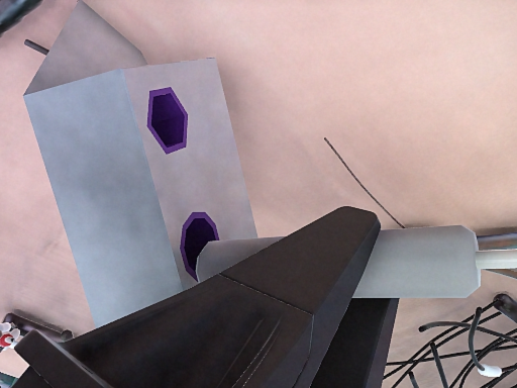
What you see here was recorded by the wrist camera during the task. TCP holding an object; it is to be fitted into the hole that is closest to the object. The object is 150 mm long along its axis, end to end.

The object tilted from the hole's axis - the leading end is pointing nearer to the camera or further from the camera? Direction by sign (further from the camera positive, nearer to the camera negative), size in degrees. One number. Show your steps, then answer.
If it were straight, the object would be seen about 57° from end-on
It's seen about 55° from end-on
Its back end leans 57 - 55 = 2° nearer to the camera, so its leading end points further from the camera
Answer: 2
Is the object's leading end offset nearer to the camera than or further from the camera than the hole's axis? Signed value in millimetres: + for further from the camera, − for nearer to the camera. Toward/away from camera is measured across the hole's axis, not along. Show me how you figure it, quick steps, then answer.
Leading end at [208, 269], hole at [201, 246]
Gap along the axis ≈ 5.9 mm
Pushed straight in, it lands at [191, 269]
Its miss has a component of 10.9 px nearer to the camera
Scale that way ≈ 1.89 px/mm
Offset = 10.9 / 1.89 = 5.8 mm
Answer: -5.8
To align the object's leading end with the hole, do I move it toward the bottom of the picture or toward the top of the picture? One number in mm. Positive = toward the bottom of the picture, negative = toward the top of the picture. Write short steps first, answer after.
Leading end at [208, 269], hole at [201, 246]
Gap along the axis ≈ 5.9 mm
Pushed straight in, it lands at [191, 269]
Its miss has a component of 23.1 px toward the bottom of the picture
Scale that way ≈ 3.32 px/mm
Offset = 23.1 / 3.32 = 7.0 mm
Answer: -7.0
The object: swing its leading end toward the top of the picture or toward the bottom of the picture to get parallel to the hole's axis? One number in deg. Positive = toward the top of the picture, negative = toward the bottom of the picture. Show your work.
Leading end at [208, 269]
50 mm back along its center line: [375, 263]
If it were straight, that would be at [376, 260]
The difference has a component of 2.5 px toward the bottom of the picture
At about 4.07 px/mm, that's 2.5 / 4.07 = 0.6 mm
Its back end leans asin(0.6 / 50) = 1° that way, so its leading end points toward the top of the picture
Answer: -1
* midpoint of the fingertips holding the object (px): [370, 233]
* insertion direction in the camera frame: [-0.88, 0.11, 0.46]
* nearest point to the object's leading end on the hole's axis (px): [217, 245]
